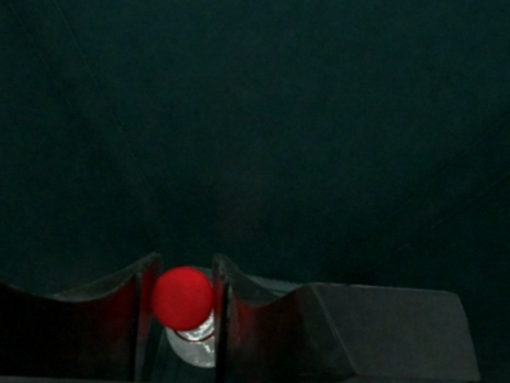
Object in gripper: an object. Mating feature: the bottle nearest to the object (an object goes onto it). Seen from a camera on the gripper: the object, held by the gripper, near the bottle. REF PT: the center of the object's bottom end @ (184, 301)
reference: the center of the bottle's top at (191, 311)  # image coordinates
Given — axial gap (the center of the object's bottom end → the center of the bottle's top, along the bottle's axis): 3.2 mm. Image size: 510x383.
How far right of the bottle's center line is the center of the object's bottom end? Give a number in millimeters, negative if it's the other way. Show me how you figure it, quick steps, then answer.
Leading end at (184, 301), bottle at (191, 311)
Gap along the axis ≈ 3.2 mm
Pushed straight on, it lands at (185, 302)
Its miss has a component of 6.4 px left
Scale that way ≈ 1.82 px/mm
Offset = 6.4 / 1.82 = 3.5 mm
Answer: -3.5
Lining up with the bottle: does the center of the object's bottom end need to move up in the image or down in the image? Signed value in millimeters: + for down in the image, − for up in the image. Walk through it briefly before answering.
Leading end at (184, 301), bottle at (191, 311)
Gap along the axis ≈ 3.2 mm
Pushed straight on, it lands at (185, 302)
Its miss has a component of 9.1 px up in the image
Scale that way ≈ 1.86 px/mm
Offset = 9.1 / 1.86 = 4.9 mm
Answer: 4.9
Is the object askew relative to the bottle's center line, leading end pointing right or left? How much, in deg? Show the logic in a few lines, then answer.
Leading end at (184, 301)
10 mm back along its center line: (182, 298)
If it were straight, that would be at (180, 297)
The difference has a component of 1.9 px right
At about 1.98 px/mm, that's 1.9 / 1.98 = 1.0 mm
Its tail end leans asin(1.0 / 10) = 6° that way, so its leading end points left
Answer: left, 6°
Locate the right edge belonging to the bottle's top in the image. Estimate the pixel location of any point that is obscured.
(214, 310)
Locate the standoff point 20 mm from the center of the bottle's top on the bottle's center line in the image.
(185, 304)
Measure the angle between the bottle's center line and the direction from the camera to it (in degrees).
12°
